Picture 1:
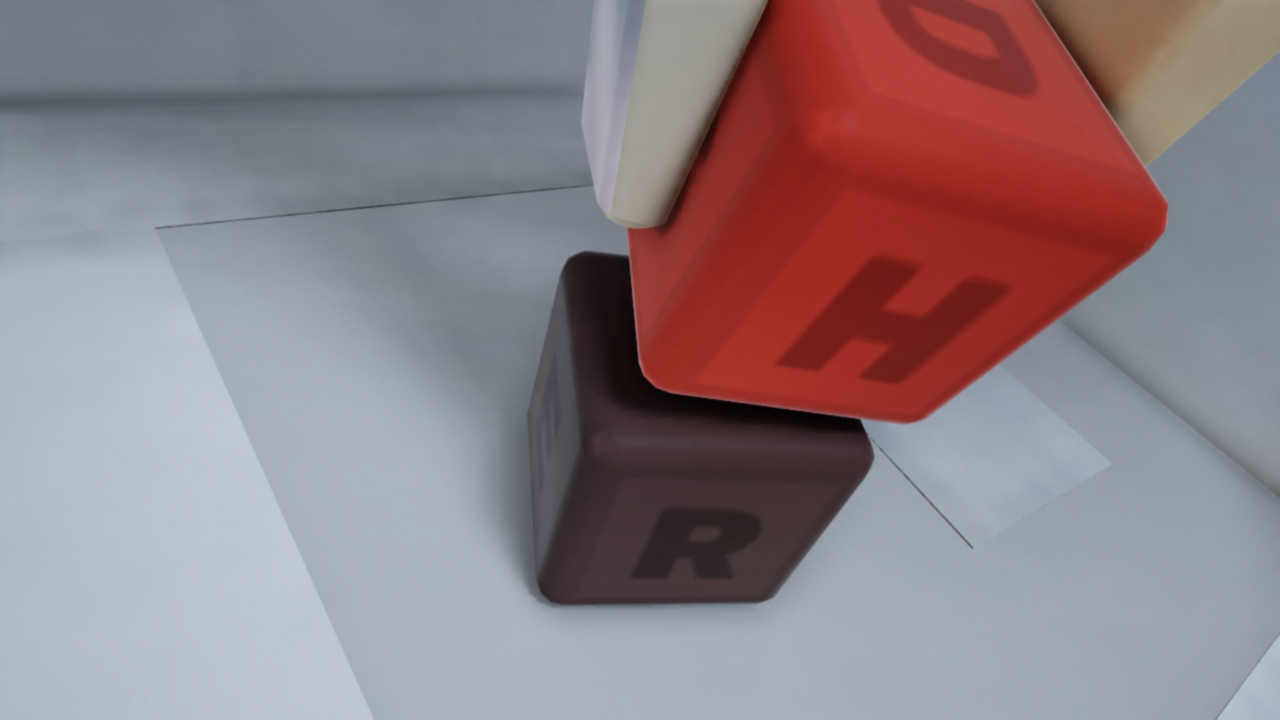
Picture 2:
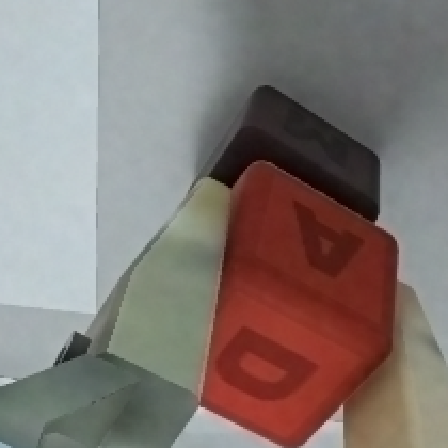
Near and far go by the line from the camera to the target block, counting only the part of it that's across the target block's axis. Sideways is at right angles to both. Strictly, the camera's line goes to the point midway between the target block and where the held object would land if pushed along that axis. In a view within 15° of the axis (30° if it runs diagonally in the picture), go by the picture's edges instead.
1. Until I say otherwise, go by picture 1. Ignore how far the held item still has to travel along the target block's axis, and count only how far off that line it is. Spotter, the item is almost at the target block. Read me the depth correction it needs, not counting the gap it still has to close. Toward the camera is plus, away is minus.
+3.2 mm

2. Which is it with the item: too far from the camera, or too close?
Too far from the camera, 3.2 mm.

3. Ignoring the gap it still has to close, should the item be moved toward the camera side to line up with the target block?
Yes

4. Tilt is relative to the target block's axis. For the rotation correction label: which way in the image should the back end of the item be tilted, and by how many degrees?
Left, 9°

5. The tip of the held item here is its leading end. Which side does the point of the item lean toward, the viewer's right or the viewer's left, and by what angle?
The viewer's left, 9°

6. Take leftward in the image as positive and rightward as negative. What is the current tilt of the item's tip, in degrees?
9°

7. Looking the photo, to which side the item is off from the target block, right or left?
Right

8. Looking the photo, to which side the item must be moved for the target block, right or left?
Left

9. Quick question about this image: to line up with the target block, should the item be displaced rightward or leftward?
It should be displaced leftward.

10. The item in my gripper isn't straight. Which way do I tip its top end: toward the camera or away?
Away from the camera.

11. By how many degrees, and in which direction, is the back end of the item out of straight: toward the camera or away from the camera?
7°, toward the camera

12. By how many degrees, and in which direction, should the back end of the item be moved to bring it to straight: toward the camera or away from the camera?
7°, away from the camera
